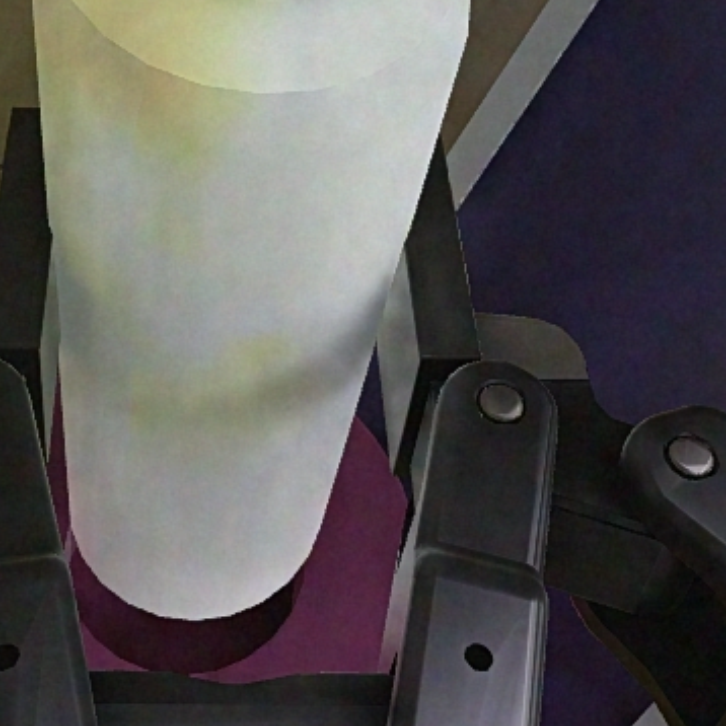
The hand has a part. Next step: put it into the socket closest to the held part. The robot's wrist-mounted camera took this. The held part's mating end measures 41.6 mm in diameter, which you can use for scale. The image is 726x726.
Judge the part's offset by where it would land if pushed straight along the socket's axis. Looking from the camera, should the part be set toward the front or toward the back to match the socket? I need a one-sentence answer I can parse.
It should be set toward the front.
